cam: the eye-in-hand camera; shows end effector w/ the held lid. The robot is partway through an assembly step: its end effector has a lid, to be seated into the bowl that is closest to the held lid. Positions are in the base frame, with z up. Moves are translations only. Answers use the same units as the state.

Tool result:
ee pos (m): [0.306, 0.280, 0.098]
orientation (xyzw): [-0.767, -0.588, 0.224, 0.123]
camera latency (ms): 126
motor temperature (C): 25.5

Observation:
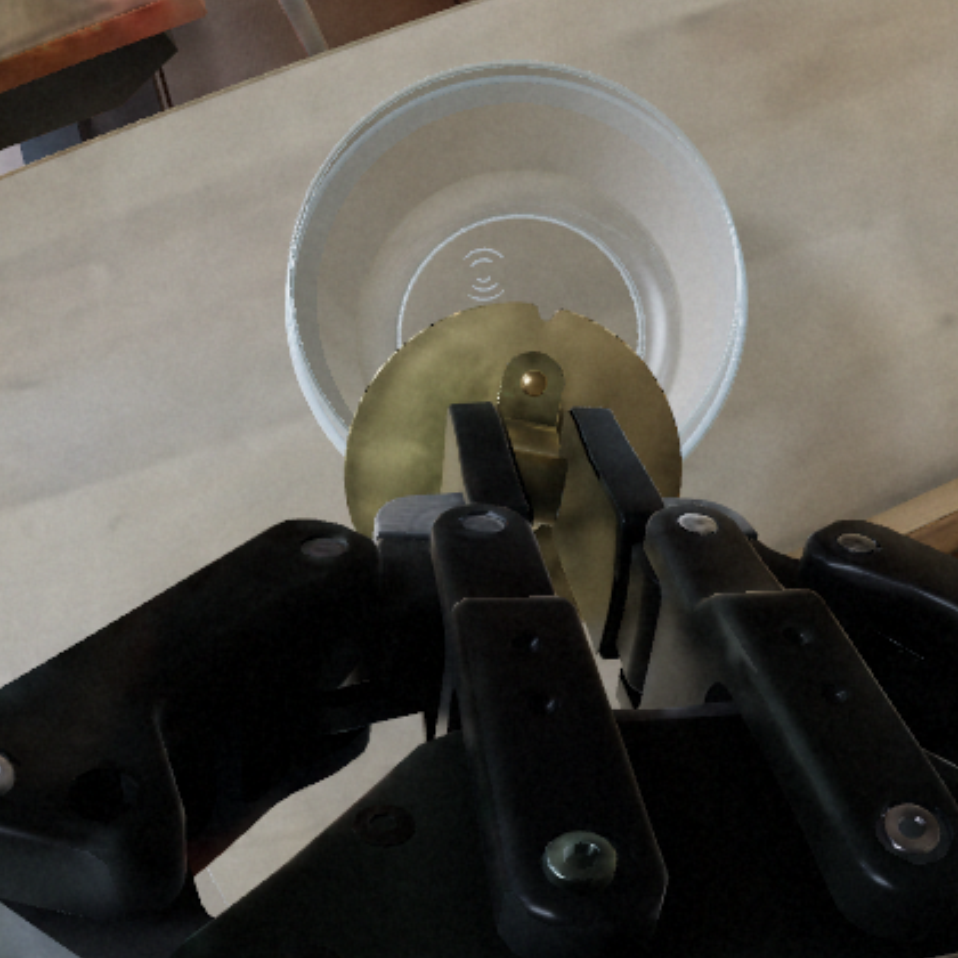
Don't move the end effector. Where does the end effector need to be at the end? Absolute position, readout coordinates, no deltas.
[0.306, 0.280, 0.098]
